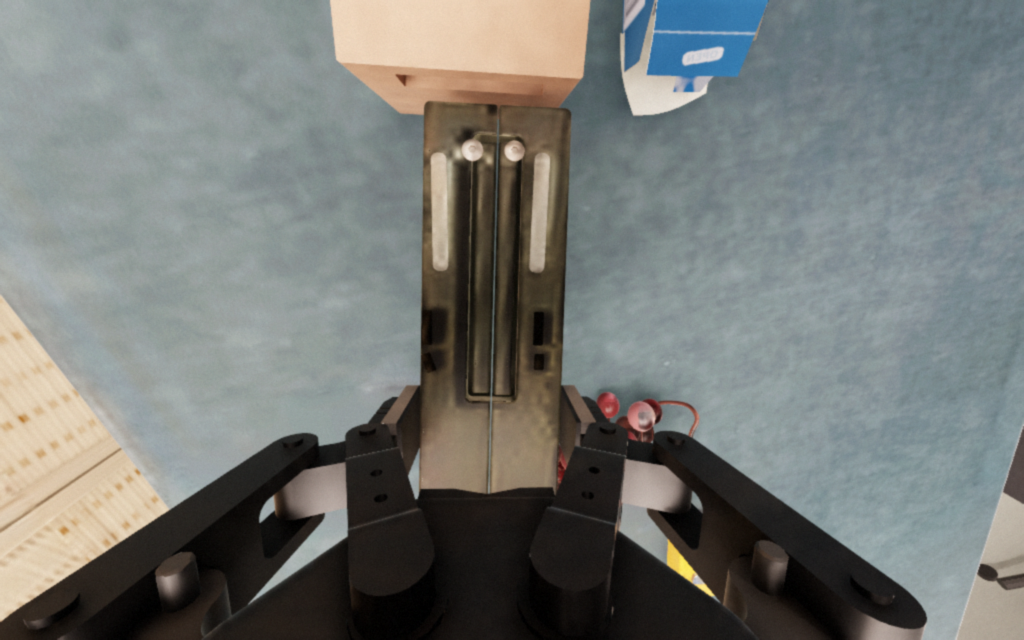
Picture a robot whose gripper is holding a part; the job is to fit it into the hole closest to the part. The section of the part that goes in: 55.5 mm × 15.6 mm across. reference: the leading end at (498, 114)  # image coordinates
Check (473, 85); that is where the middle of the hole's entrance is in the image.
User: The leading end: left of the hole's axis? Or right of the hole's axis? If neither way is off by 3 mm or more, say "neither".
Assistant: Right
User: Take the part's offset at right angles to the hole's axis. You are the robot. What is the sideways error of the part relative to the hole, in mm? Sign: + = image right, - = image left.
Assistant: +10.0 mm
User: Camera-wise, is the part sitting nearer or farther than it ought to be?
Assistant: nearer
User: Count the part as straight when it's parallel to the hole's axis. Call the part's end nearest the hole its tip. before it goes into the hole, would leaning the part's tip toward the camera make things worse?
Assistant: no
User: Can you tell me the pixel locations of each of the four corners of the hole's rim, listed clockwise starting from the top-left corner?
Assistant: (394, 74), (548, 84), (542, 95), (404, 86)
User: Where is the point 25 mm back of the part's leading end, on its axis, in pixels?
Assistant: (496, 178)
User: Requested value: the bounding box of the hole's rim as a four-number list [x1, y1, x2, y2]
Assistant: [394, 74, 548, 95]
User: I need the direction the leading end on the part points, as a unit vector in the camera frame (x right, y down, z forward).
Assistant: [0.03, -1.00, -0.06]
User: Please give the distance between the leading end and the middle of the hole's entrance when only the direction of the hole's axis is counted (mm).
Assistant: 9.7
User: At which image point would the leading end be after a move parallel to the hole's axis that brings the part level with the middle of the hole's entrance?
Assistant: (499, 85)
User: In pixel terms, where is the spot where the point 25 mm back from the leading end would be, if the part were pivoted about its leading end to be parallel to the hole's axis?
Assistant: (496, 181)
